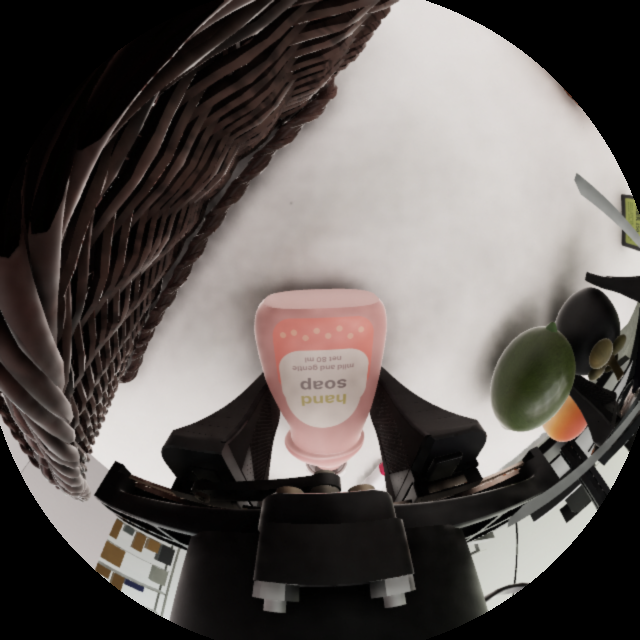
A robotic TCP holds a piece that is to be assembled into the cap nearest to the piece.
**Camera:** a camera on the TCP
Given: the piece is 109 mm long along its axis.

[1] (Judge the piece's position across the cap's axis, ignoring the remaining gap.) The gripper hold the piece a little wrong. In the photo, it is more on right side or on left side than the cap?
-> Right side
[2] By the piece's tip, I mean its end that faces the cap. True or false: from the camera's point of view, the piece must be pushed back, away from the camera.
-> True
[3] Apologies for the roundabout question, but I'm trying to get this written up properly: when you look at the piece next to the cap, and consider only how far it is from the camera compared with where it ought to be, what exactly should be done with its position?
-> Move it farther from the camera
